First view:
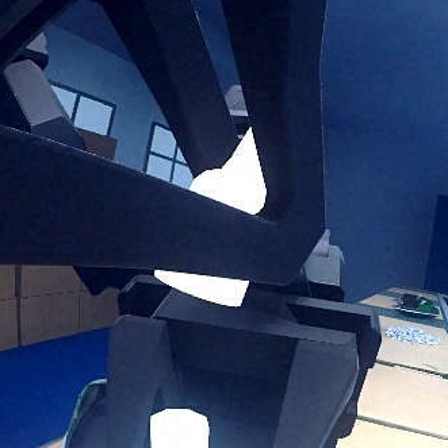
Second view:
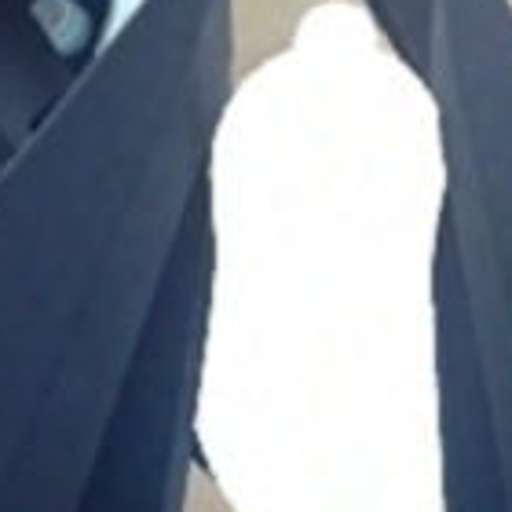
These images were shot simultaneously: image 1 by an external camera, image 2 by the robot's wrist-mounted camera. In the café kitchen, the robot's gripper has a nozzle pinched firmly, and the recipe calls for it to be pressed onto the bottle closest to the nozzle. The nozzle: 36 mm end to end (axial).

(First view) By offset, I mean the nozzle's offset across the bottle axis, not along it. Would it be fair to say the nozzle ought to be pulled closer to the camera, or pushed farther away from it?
pushed
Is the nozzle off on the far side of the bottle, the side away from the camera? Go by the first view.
No
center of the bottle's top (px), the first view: (179, 421)
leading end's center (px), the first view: (197, 288)
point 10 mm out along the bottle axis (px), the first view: (180, 378)
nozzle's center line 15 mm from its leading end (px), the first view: (227, 212)
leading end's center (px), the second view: (326, 247)
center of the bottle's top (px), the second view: (345, 297)
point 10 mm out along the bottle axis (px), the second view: (327, 283)
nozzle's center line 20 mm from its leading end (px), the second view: (323, 138)
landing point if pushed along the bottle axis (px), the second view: (379, 293)
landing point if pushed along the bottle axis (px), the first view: (189, 428)
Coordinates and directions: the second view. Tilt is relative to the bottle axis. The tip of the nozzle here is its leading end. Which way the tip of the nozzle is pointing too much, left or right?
It points too much to the left.
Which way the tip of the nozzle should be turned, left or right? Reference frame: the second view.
It should be turned to the right.
